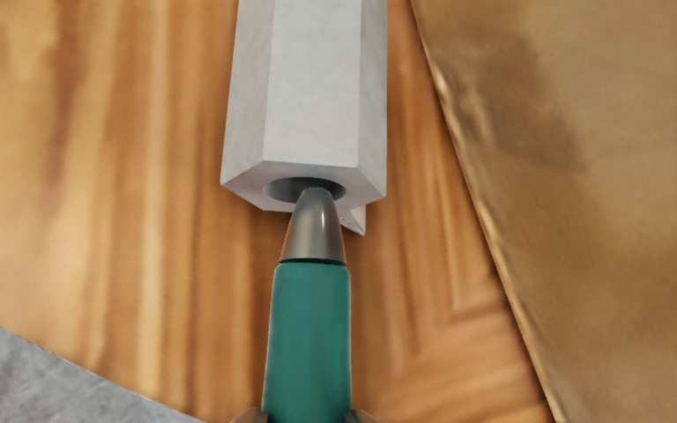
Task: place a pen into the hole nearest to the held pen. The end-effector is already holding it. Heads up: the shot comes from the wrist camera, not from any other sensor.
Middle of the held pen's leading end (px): (316, 190)
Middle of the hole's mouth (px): (304, 191)
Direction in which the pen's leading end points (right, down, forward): [0.03, -0.97, 0.25]
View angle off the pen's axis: 73.4°
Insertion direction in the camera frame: [0.03, -0.95, 0.31]
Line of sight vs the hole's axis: 70.0°
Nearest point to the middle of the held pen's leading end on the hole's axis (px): (304, 199)
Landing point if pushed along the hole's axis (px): (316, 181)
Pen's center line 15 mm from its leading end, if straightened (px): (311, 300)
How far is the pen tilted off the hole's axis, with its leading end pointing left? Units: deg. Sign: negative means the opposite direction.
0.1
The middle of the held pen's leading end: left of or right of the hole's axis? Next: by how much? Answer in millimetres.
1.7 mm right
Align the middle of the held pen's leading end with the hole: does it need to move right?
No
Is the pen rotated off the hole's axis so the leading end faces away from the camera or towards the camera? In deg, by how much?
3.6° towards
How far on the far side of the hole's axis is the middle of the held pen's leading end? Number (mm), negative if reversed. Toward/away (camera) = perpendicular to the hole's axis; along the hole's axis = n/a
-4.2
